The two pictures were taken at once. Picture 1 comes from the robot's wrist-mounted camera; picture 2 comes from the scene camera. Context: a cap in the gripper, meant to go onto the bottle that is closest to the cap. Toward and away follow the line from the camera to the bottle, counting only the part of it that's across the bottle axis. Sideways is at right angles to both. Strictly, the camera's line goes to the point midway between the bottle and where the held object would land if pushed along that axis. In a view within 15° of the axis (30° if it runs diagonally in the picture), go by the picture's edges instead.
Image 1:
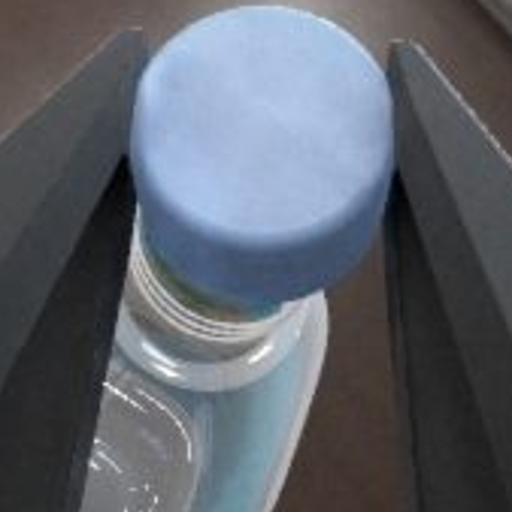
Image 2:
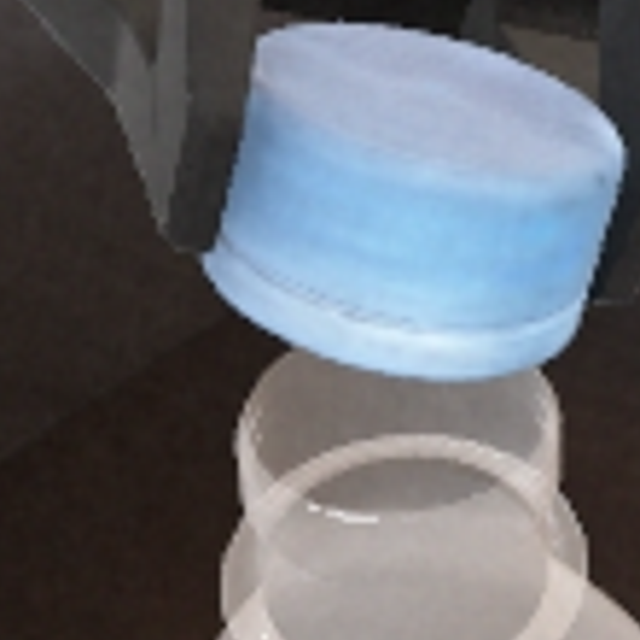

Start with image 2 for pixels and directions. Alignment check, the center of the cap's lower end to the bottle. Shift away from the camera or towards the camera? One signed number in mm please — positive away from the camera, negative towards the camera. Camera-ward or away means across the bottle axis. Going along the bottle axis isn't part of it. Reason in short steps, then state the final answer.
Image 2: leading end at [391, 272], bottle at [399, 410]
Image 1: leading end at [262, 175], bottle at [234, 217]
Let g be the gap along the axis, d the offset away from image 2's camera, and s the offset to the right in image 2
s ≈ -0.2 mm
In image 2 it looks 10.7 mm out along the axis: 0.78 g + 0.62 d = 10.7
In image 1 it looks 5.9 mm out along the axis: 0.48 g - 0.83 d - 0.29 s = 5.9
Solving: g = 13.2 mm, d = 0.6 mm
=> -0.6
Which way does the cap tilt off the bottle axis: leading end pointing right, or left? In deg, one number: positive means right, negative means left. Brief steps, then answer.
Leading end at [391, 272]
10 mm back along its center line: [420, 158]
If it were straight, that would be at [386, 160]
The difference has a component of 34.0 px right
At about 13.08 px/mm, that's 34.0 / 13.08 = 2.6 mm
Its top leans asin(2.6 / 10) = 15° that way, so its leading end points left
=> -15
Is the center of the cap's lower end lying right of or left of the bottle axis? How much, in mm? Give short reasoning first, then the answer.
Leading end at [391, 272], bottle at [399, 410]
Gap along the axis ≈ 13.2 mm
Pushed straight on, it lands at [397, 406]
Its miss has a component of 1.9 px left
Scale that way ≈ 12.02 px/mm
Offset = 1.9 / 12.02 = 0.2 mm
=> 0.2 mm left
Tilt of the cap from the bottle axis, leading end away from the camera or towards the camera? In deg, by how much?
5 deg towards
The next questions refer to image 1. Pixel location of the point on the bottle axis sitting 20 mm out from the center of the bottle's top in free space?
[277, 144]
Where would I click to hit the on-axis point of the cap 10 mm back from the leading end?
[262, 136]
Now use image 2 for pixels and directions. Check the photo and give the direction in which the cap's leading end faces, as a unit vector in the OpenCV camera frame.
[-0.26, 0.91, 0.31]
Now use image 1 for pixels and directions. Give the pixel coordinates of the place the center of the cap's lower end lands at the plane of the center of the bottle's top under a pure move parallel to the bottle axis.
[234, 222]
